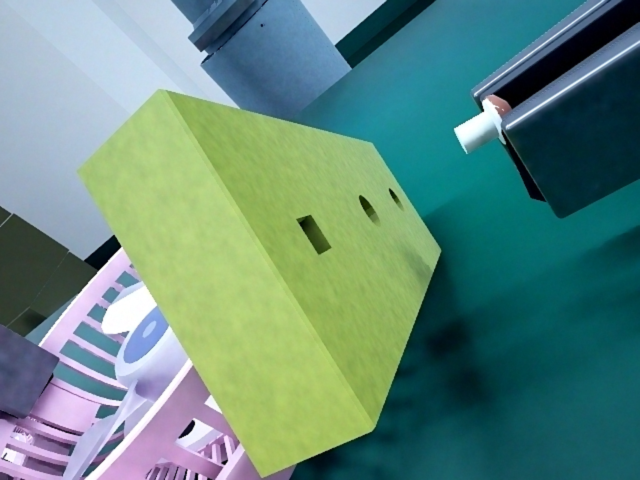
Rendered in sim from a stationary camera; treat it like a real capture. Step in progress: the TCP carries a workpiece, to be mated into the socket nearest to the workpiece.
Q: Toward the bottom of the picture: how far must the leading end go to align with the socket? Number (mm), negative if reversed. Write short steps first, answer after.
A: Leading end at (460, 141), socket at (370, 211)
Gap along the axis ≈ 28.0 mm
Pushed straight in, it lands at (364, 205)
Its miss has a component of 7.8 px toward the top of the picture
Scale that way ≈ 3.8 px/mm
Offset = 7.8 / 3.8 = 2.1 mm
=> +2.1
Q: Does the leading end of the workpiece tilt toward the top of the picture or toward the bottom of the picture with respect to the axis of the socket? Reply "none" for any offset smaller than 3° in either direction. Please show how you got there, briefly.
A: Leading end at (460, 141)
10 mm back along its center line: (501, 118)
If it were straight, that would be at (499, 115)
The difference has a component of 3.8 px toward the bottom of the picture
At about 4.36 px/mm, that's 3.8 / 4.36 = 0.9 mm
Its rear end leans asin(0.9 / 10) = 5° that way, so its leading end points toward the top of the picture
=> up
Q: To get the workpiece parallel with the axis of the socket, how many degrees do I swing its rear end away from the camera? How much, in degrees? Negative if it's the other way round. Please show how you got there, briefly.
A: If it were straight, the workpiece would be seen about 91° from end-on
It's seen about 94° from end-on
Its rear end leans 94 - 91 = 3° further from the camera, so its leading end points nearer to the camera
=> -3
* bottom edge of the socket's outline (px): (380, 227)
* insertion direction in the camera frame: [-0.78, 0.51, 0.36]
